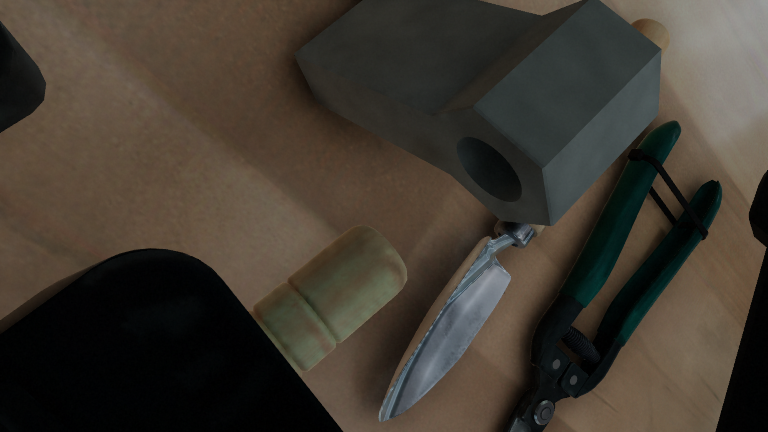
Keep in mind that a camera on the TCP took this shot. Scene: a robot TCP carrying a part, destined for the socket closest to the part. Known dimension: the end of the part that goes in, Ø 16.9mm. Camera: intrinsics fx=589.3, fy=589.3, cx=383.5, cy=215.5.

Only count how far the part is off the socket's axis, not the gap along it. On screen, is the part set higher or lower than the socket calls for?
higher
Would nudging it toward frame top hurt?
Yes
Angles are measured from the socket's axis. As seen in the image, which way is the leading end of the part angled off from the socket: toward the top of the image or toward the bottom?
bottom
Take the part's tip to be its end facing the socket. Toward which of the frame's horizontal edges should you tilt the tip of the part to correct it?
Toward the top edge
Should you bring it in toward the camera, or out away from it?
In toward the camera
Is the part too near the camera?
No
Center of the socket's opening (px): (488,170)
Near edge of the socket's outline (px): (503,156)
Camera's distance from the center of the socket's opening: 13.1 cm
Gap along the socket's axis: 28 mm
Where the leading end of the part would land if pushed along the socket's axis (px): (474,165)
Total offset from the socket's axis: 4 mm
